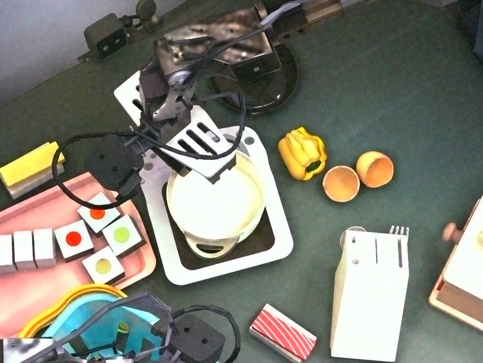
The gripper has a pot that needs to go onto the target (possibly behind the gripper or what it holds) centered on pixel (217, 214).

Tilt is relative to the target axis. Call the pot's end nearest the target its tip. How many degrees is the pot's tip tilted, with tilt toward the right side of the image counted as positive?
3°
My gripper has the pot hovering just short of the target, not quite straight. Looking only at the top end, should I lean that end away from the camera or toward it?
Toward the camera.
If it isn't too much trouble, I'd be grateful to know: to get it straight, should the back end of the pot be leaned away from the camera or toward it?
Toward
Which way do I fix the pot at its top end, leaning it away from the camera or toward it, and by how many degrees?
Toward the camera, 2°
